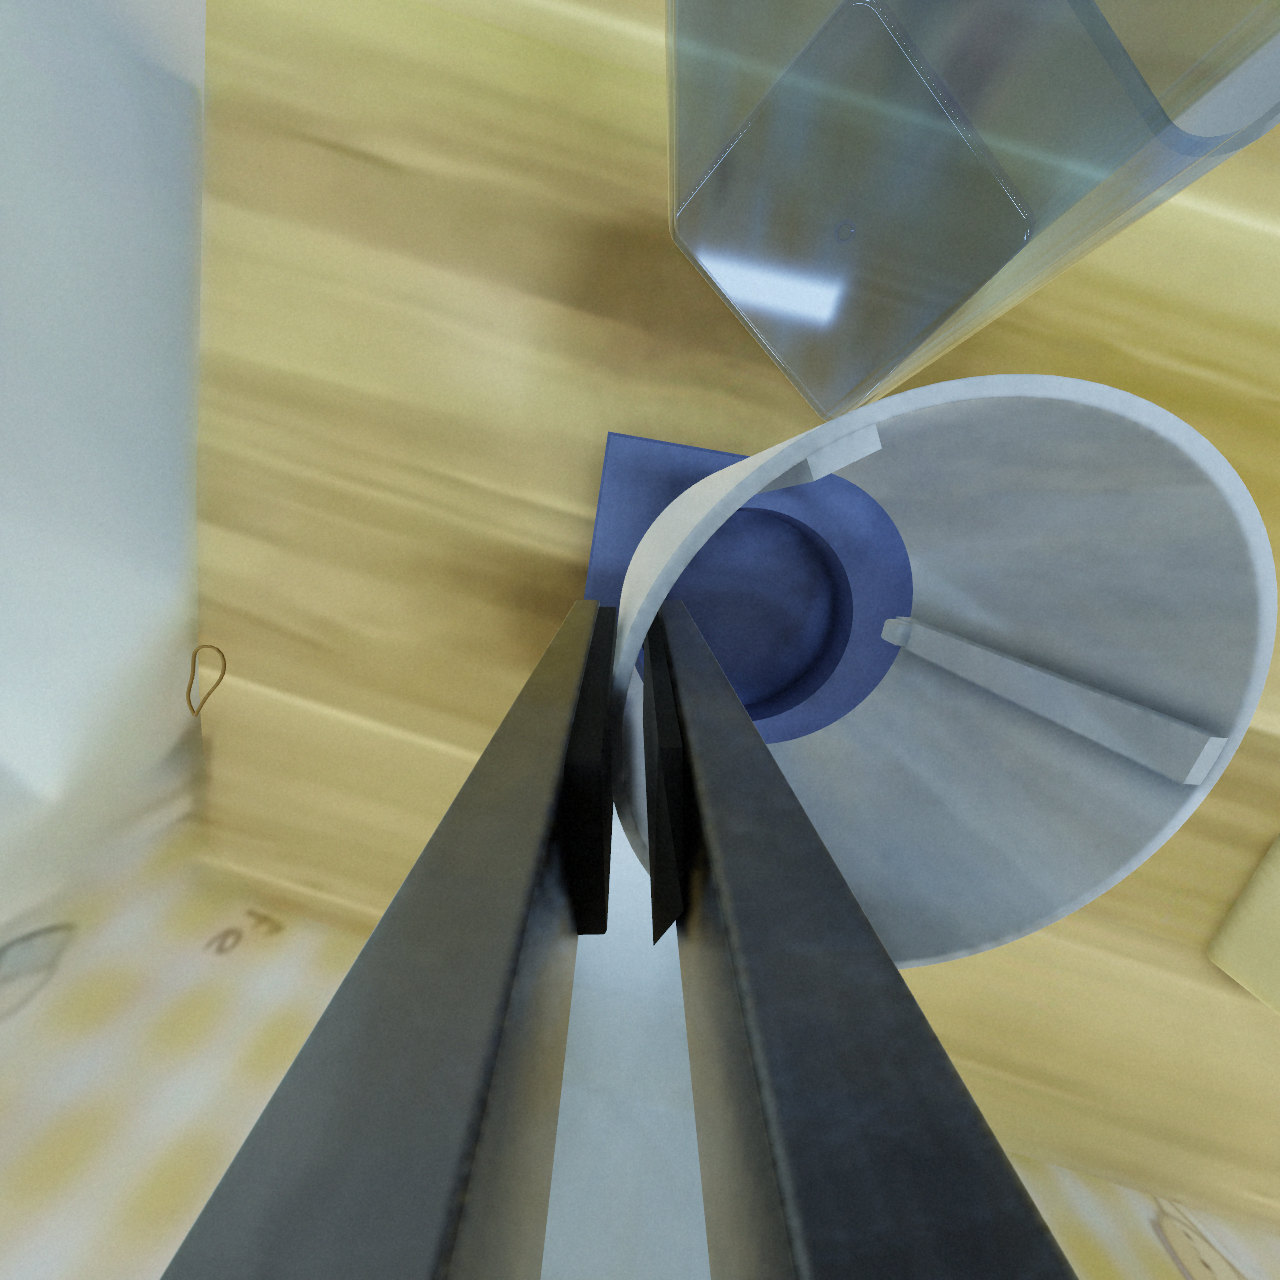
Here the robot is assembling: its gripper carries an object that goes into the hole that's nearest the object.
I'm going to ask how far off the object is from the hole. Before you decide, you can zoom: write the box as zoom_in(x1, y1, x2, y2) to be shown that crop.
zoom_in(610, 290, 1100, 780)
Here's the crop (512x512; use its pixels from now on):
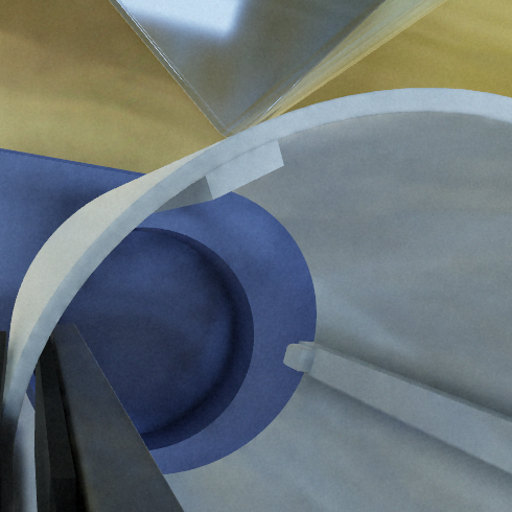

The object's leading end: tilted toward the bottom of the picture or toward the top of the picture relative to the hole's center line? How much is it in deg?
up, 4°

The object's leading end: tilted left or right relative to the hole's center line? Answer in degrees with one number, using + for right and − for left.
-6

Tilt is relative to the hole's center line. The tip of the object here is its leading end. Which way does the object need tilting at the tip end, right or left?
Right

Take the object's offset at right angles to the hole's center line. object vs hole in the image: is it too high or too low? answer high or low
high

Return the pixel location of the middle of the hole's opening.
(135, 346)

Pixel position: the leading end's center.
(166, 344)

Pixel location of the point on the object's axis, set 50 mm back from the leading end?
(276, 431)

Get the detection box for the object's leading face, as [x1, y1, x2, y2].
[9, 174, 324, 480]

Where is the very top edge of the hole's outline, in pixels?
(142, 227)

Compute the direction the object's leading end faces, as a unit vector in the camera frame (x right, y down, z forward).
[-0.02, -0.31, 0.95]

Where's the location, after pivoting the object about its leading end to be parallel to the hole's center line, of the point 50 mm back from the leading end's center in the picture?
(245, 407)
